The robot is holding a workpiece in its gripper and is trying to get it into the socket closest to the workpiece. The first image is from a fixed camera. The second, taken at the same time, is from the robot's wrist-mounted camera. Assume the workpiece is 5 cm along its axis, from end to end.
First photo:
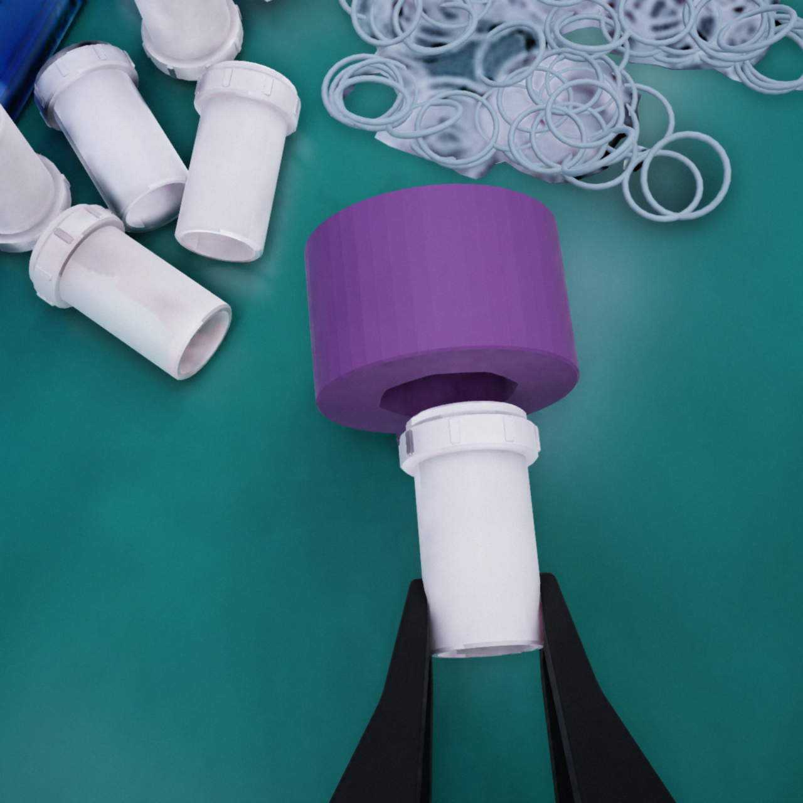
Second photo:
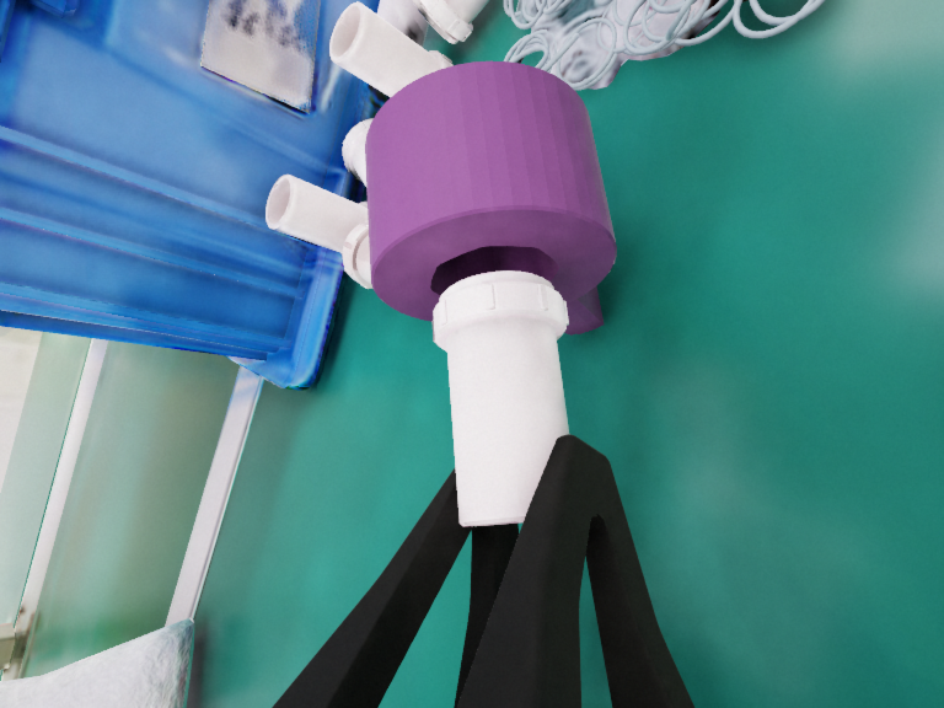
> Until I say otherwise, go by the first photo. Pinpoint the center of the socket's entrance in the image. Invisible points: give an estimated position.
(448, 395)
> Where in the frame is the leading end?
(465, 418)
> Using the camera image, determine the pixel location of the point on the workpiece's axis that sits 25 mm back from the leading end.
(476, 530)
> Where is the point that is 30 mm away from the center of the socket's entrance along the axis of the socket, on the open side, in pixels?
(462, 526)
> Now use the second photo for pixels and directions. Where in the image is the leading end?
(496, 295)
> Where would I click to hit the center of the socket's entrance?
(494, 278)
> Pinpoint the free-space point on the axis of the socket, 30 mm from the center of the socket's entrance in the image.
(508, 396)
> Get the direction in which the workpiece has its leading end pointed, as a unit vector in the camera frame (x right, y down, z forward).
[-0.08, -0.95, 0.31]
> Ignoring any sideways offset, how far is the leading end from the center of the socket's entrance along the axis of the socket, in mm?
7 mm
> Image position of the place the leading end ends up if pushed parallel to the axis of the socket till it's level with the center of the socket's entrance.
(493, 268)
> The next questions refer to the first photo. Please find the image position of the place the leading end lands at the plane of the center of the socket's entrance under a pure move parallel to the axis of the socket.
(462, 388)
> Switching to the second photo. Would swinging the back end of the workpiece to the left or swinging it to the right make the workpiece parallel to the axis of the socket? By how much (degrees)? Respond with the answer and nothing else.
1° right
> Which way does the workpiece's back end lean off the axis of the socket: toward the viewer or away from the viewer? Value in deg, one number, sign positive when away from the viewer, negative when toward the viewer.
1
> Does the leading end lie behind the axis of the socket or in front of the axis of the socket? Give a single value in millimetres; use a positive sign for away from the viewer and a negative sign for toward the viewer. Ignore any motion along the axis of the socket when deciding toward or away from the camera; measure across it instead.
-5
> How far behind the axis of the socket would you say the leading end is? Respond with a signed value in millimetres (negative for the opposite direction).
-5
